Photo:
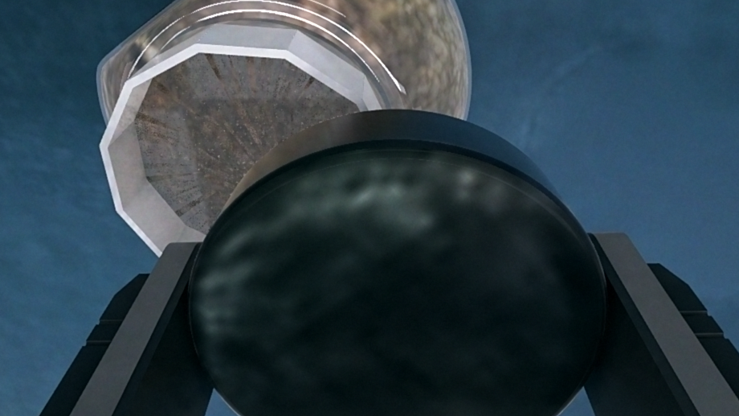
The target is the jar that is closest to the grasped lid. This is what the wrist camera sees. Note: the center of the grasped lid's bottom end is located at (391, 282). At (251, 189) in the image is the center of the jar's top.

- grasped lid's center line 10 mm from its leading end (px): (392, 319)
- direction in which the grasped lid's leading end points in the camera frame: [0.04, -0.46, 0.89]
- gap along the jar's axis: 14 mm
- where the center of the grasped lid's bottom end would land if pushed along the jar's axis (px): (390, 231)
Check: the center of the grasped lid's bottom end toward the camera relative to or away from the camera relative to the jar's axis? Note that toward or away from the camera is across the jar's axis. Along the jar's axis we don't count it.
away
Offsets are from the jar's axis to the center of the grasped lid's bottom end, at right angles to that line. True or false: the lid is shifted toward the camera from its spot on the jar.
False
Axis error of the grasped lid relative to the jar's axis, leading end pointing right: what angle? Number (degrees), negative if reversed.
2
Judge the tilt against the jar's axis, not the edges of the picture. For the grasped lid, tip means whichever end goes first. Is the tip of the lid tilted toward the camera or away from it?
away
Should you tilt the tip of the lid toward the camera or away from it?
toward
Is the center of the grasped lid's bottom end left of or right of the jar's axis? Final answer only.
right
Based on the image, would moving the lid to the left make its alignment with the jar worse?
No
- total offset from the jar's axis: 29 mm
